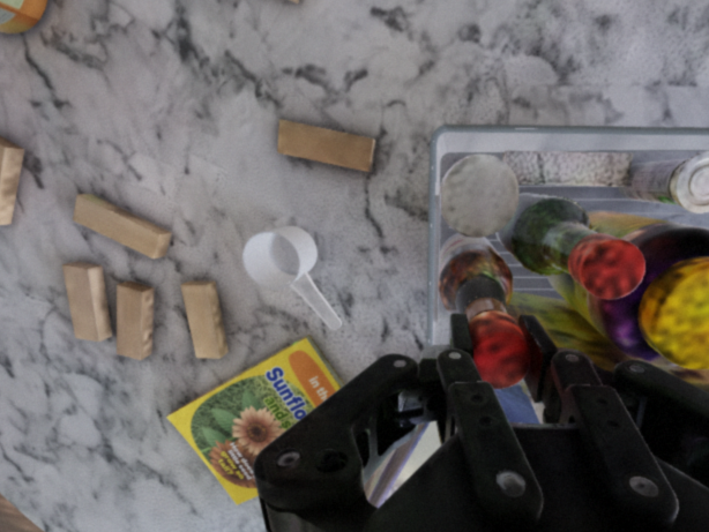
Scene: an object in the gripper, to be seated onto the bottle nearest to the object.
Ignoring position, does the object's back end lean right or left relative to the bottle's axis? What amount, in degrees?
1° right
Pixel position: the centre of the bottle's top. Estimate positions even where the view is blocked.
(490, 331)
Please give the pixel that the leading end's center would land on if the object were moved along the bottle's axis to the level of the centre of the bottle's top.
(489, 332)
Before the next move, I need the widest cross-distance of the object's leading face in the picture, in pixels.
59
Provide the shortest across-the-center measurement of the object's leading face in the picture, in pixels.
52
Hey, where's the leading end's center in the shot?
(491, 337)
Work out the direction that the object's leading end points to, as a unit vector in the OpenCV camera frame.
[0.02, -0.40, 0.92]
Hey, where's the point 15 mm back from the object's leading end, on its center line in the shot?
(497, 354)
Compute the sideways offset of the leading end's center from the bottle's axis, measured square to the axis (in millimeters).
0.3
